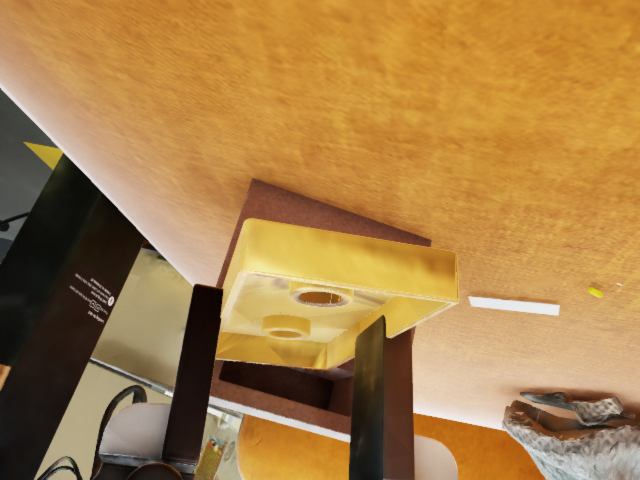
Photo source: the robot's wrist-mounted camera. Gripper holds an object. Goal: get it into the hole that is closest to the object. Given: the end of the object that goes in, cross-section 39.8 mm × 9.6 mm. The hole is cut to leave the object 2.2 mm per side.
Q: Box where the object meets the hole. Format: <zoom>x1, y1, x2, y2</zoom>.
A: <zoom>90, 160, 410, 480</zoom>
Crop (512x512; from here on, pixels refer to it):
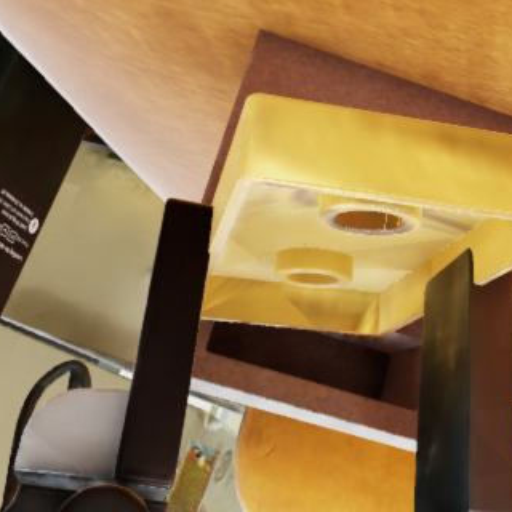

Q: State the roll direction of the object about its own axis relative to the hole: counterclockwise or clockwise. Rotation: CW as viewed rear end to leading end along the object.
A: counterclockwise
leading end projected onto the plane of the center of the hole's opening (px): (285, 305)
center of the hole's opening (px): (322, 346)

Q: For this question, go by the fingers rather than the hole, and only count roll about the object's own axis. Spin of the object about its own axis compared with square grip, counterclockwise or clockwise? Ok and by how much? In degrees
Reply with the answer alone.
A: 2° counterclockwise
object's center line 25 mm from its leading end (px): (312, 277)
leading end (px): (288, 303)
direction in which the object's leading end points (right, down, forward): [-0.25, 0.36, 0.90]
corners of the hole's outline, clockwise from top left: (226, 281), (432, 343), (417, 411), (205, 351)

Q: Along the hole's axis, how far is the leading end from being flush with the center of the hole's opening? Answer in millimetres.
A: Can't tell exactly when looking along the axis: about 0 to 19 mm. A side view would help.

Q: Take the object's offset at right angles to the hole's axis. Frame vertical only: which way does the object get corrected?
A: Toward the bottom

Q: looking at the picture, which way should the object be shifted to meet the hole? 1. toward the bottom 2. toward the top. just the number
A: 1

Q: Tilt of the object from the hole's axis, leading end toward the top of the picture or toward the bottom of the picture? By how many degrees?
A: 3° down

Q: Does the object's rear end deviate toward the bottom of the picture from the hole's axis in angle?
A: no
